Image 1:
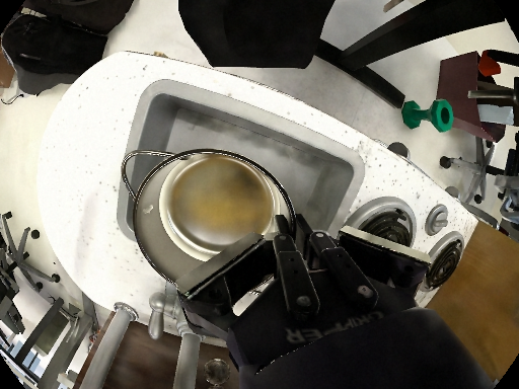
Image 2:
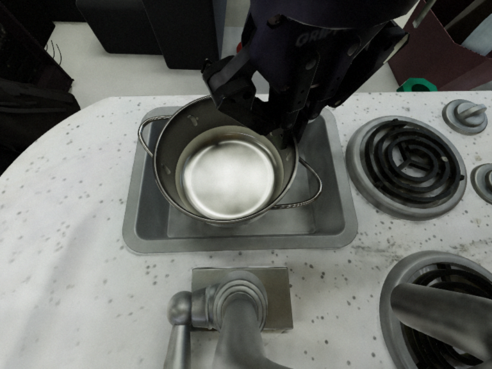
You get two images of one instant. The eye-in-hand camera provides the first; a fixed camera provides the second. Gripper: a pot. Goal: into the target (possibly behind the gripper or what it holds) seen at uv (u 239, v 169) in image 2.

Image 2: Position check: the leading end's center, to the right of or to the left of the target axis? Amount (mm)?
Left, 10.9 mm
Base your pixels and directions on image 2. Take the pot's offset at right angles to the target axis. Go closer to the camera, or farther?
Farther.
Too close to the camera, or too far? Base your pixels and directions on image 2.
Too close.
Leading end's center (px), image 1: [219, 207]
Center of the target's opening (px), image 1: [233, 199]
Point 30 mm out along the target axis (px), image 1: [231, 211]
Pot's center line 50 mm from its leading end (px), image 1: [212, 230]
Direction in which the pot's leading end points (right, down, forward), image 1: [-0.06, -0.31, 0.95]
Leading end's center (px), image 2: [230, 176]
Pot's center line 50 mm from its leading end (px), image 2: [227, 156]
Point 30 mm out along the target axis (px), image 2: [239, 157]
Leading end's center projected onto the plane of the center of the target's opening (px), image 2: [231, 177]
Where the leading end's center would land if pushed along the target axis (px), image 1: [220, 206]
